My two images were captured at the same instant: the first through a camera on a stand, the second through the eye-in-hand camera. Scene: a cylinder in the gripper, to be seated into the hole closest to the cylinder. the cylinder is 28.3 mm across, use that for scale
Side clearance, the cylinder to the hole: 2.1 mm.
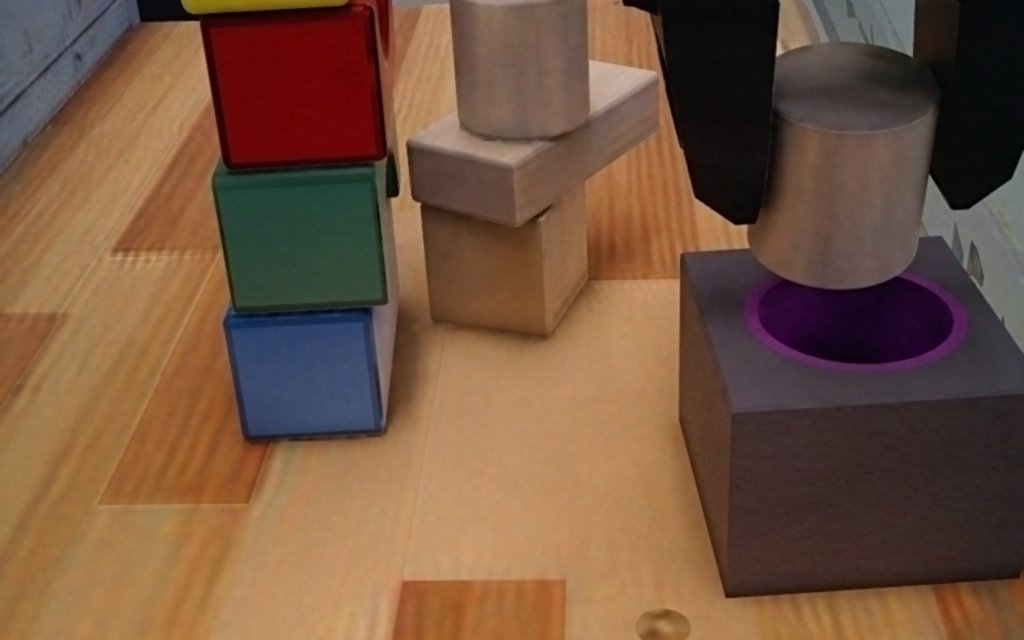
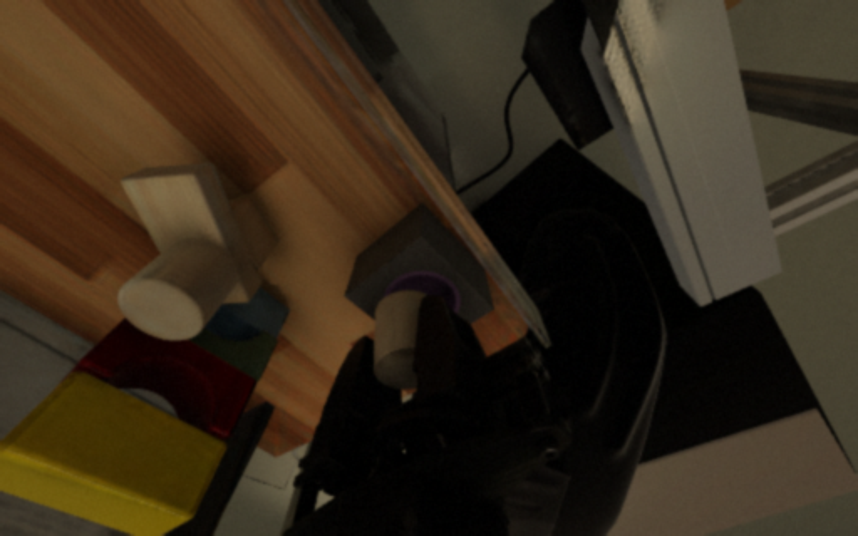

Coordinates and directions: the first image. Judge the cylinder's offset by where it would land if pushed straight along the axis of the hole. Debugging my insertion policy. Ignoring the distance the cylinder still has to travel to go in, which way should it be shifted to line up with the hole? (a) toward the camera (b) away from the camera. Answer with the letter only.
a

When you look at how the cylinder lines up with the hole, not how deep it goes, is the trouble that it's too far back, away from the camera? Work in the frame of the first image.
Yes

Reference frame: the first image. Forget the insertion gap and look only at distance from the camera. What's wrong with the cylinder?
Too far from the camera.

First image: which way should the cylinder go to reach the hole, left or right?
right

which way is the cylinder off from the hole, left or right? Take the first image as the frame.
left

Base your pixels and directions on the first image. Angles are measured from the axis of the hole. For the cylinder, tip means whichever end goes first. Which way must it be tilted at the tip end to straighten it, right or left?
right

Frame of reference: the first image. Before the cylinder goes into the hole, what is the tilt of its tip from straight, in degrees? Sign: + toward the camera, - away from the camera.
-9°

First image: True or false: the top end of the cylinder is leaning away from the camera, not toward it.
False
